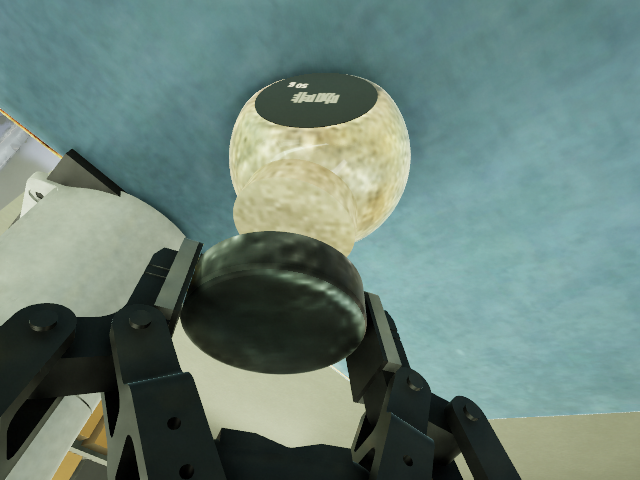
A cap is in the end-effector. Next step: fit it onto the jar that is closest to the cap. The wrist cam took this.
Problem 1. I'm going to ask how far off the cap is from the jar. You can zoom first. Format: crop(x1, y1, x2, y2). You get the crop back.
crop(140, 70, 450, 380)
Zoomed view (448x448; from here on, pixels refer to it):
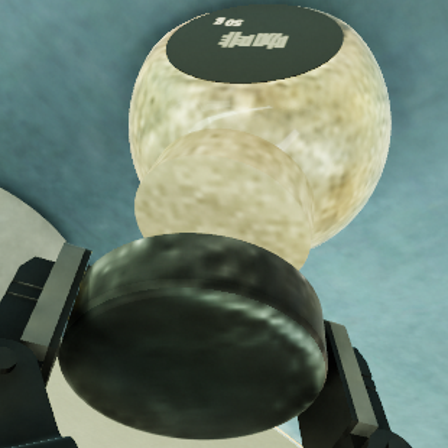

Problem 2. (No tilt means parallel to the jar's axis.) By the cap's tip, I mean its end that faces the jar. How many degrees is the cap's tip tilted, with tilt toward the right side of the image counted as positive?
-11°

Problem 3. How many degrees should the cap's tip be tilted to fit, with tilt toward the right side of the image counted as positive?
11°

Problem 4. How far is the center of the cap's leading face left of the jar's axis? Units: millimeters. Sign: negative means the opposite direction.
-3.7

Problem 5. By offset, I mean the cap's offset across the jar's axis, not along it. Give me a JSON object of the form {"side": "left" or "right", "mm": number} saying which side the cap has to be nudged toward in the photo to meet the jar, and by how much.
{"side": "left", "mm": 3.7}

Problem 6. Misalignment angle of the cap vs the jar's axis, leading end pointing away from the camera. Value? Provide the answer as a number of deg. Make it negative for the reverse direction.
6

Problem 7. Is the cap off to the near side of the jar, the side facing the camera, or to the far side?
far

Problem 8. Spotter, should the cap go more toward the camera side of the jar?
Yes
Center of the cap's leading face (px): (199, 323)
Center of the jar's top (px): (220, 230)
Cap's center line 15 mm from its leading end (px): (194, 372)
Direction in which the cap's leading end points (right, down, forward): [0.00, -0.68, 0.73]
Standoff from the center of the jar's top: 31.2 mm
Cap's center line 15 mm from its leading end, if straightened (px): (181, 372)
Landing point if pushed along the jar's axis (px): (229, 242)
